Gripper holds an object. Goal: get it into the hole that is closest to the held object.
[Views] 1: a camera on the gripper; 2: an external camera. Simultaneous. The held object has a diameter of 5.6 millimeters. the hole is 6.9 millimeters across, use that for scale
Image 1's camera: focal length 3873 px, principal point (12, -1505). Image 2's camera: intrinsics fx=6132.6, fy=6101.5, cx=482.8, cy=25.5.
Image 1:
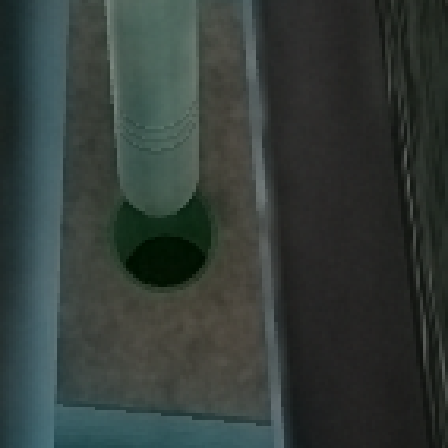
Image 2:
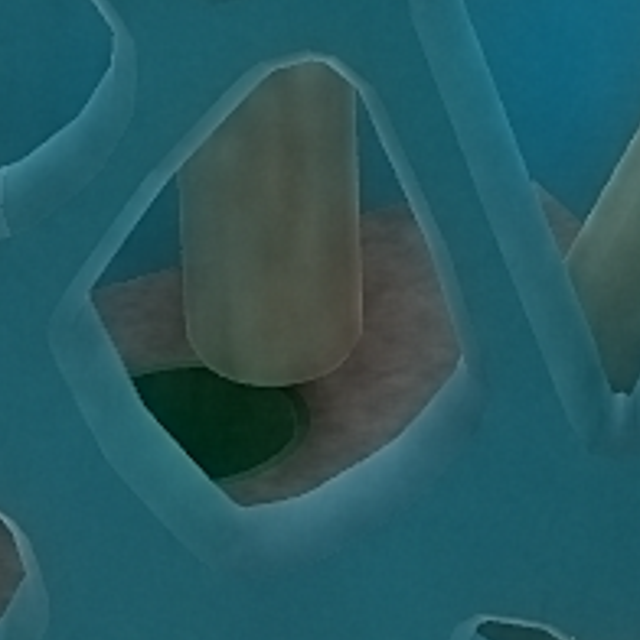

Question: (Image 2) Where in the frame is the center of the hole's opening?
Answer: (187, 424)
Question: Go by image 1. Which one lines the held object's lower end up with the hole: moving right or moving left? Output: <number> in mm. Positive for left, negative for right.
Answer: 0
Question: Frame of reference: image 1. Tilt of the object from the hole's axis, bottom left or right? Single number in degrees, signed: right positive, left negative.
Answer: -1
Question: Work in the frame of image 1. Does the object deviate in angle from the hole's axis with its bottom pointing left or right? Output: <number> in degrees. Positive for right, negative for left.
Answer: -1
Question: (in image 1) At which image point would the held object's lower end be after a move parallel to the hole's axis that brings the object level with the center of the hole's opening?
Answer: (158, 182)
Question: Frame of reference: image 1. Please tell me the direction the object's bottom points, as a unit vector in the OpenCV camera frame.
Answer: [0.04, 0.60, 0.80]
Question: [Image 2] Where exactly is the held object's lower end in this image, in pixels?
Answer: (275, 353)
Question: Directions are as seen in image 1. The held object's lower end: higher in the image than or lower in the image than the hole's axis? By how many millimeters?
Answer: 3 mm higher
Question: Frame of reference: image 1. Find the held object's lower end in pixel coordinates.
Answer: (158, 177)
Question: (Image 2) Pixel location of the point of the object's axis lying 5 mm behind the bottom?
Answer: (269, 219)
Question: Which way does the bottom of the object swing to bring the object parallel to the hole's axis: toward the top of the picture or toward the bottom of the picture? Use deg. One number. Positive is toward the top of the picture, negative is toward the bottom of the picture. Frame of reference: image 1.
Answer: 0
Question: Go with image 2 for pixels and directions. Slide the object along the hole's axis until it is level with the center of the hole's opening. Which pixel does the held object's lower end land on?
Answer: (277, 387)
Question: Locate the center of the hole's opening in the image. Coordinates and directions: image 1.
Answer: (162, 234)
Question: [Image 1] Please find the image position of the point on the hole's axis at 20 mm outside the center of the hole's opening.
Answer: (155, 160)
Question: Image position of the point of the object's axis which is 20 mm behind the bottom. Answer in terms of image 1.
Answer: (155, 100)
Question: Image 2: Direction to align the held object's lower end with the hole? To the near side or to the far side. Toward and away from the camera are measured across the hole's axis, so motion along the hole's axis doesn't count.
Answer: near side
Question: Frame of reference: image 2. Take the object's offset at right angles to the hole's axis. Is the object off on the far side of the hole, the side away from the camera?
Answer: Yes
